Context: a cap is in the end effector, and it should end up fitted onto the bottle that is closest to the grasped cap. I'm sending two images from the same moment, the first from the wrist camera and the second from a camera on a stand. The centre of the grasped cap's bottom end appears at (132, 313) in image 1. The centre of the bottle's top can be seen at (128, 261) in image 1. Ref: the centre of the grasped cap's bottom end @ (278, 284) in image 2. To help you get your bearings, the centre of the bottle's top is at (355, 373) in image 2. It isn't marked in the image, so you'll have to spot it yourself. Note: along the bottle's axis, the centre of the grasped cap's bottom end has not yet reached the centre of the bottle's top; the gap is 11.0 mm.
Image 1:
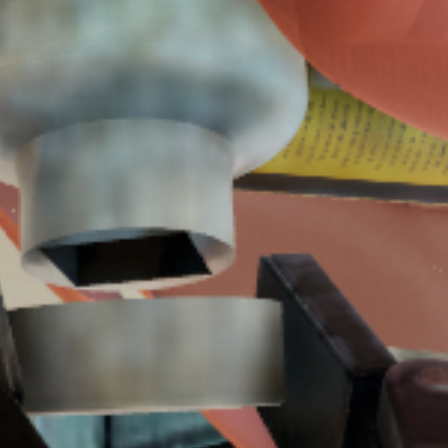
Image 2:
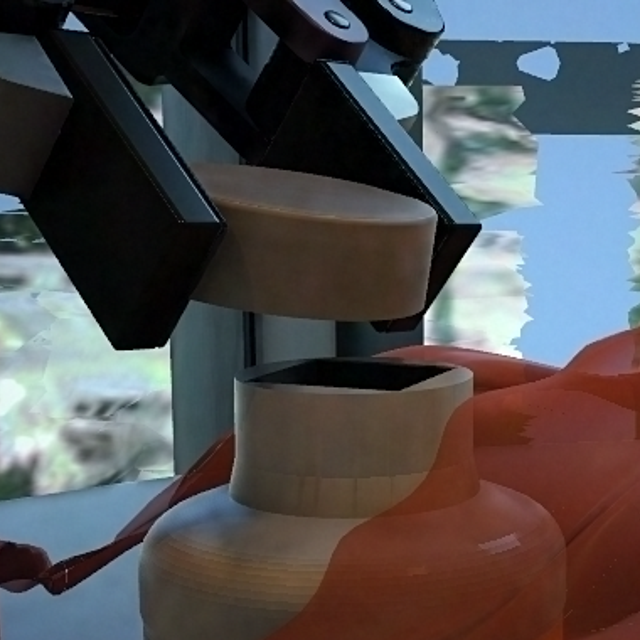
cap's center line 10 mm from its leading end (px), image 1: (134, 389)
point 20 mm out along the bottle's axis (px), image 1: (131, 399)
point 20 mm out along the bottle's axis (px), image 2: (353, 220)
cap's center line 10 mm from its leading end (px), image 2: (287, 210)
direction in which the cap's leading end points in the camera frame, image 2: [-0.16, 0.96, 0.22]
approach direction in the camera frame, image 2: [-0.01, 0.99, 0.15]
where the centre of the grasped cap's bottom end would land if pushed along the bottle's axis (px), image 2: (279, 365)
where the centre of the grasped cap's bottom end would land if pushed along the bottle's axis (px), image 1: (129, 233)

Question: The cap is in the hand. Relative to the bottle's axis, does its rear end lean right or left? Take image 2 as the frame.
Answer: right

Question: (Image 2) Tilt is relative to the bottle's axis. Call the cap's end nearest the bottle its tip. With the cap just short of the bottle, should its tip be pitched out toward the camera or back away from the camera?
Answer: Out toward the camera

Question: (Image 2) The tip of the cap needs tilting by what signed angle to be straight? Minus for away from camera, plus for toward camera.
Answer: +5.5°

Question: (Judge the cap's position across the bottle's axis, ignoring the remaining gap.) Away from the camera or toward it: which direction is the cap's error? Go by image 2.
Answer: Away from the camera.

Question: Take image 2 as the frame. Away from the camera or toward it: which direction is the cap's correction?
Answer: Toward the camera.
